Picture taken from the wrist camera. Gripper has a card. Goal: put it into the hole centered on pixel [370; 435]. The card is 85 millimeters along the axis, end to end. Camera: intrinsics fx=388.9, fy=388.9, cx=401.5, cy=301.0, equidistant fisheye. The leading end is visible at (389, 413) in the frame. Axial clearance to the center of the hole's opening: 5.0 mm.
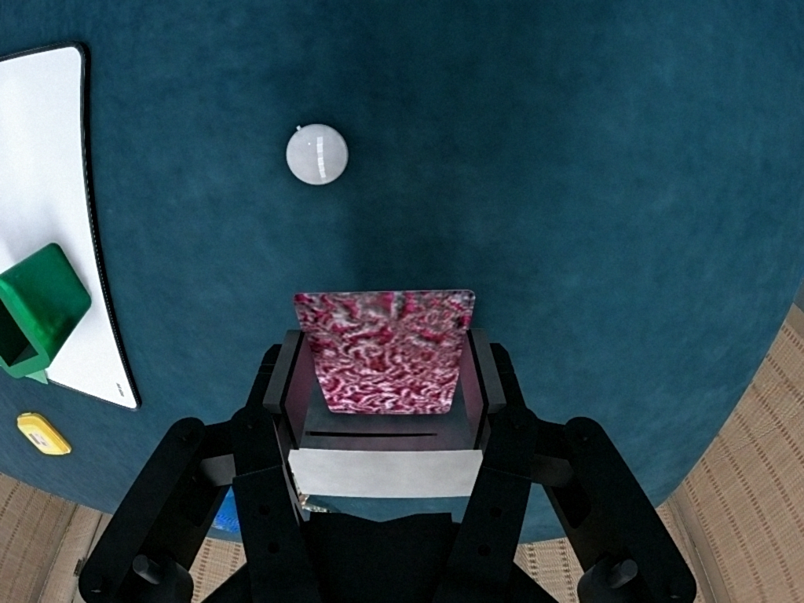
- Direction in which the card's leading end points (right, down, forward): [0.00, 0.66, 0.75]
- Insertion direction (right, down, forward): [0.00, 0.83, 0.56]
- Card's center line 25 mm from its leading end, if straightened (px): (388, 376)

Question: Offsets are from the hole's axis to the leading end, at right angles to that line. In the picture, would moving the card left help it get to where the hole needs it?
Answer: Yes

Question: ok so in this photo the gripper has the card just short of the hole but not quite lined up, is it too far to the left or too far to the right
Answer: too far to the right

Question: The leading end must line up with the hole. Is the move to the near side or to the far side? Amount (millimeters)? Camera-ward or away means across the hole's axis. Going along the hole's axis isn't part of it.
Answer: 8.6 mm to the near side

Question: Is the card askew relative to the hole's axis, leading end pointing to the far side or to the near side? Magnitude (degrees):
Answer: 14.9° to the far side

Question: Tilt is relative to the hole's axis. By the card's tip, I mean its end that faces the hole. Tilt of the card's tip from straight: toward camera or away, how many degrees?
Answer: Away, 14.9°

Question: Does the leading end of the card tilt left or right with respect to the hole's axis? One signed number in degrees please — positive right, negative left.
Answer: 1.1
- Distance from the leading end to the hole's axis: 12.9 mm
